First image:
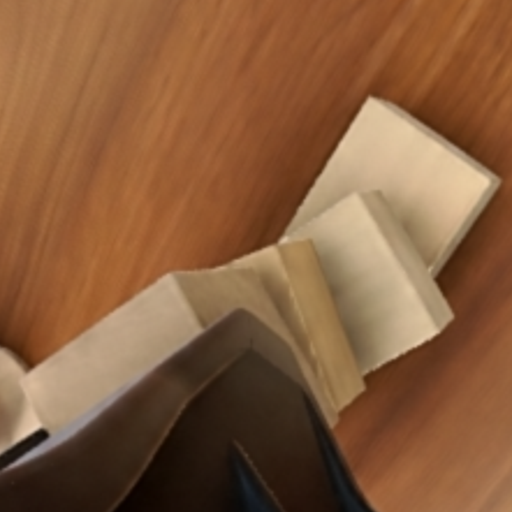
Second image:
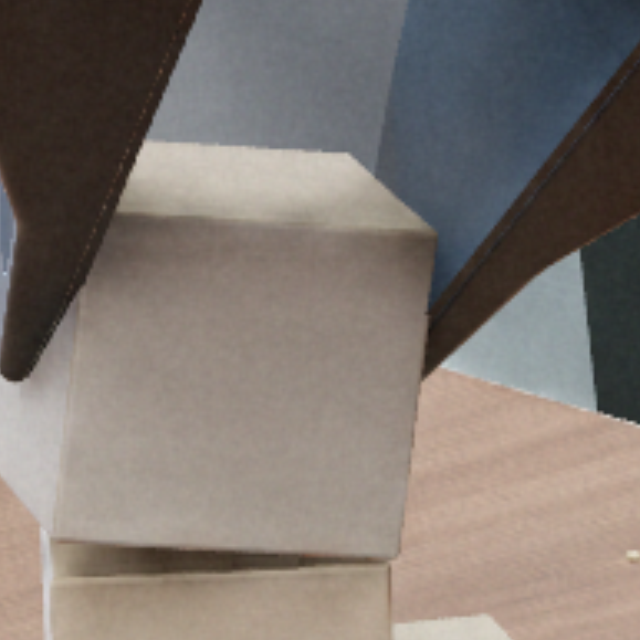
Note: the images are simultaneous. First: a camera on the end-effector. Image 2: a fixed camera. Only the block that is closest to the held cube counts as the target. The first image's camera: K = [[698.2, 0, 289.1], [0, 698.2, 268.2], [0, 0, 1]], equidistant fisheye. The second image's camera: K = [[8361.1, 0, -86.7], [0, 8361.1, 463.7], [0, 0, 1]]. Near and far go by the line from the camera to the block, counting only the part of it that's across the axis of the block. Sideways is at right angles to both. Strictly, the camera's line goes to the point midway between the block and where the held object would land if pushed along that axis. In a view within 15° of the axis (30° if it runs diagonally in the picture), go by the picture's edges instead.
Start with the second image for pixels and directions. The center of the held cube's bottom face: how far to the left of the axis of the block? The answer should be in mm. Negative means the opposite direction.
2

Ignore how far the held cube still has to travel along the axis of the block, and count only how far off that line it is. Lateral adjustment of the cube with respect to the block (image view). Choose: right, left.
Right

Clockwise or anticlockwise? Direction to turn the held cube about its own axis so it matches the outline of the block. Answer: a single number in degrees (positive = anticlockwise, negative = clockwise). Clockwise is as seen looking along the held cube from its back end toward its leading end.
-11

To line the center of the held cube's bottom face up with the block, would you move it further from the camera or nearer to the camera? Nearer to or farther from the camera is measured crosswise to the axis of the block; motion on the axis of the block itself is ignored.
Further

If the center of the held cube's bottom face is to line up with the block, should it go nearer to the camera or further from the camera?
Further

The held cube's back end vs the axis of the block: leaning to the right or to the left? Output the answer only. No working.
Right

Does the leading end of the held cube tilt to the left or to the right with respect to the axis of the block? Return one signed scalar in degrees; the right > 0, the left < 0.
-9

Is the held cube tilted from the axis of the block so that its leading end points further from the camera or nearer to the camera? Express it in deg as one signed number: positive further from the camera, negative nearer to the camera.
-2

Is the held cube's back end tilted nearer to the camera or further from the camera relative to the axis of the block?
Further
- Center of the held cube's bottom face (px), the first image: (223, 385)
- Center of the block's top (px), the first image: (233, 354)
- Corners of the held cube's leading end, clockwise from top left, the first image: (117, 353), (252, 264), (342, 419), (197, 494)
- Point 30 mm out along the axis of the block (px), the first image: (121, 404)
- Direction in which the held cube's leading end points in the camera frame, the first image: [0.30, -0.04, 0.95]
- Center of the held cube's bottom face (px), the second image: (185, 506)
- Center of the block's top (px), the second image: (211, 521)
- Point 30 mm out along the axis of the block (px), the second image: (198, 179)
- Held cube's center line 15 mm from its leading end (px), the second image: (206, 334)
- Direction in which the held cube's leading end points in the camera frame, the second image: [-0.11, 0.96, 0.25]
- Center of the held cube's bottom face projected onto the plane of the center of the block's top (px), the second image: (186, 537)
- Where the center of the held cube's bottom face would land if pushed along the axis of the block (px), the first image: (231, 381)

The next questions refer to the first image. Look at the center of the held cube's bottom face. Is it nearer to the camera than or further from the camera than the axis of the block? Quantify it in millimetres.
3 mm further

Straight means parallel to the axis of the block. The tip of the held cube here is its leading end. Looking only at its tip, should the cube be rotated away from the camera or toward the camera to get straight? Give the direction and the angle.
Toward the camera, 9°

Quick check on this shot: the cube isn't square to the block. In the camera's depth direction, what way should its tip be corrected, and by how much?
Toward the camera, 9°
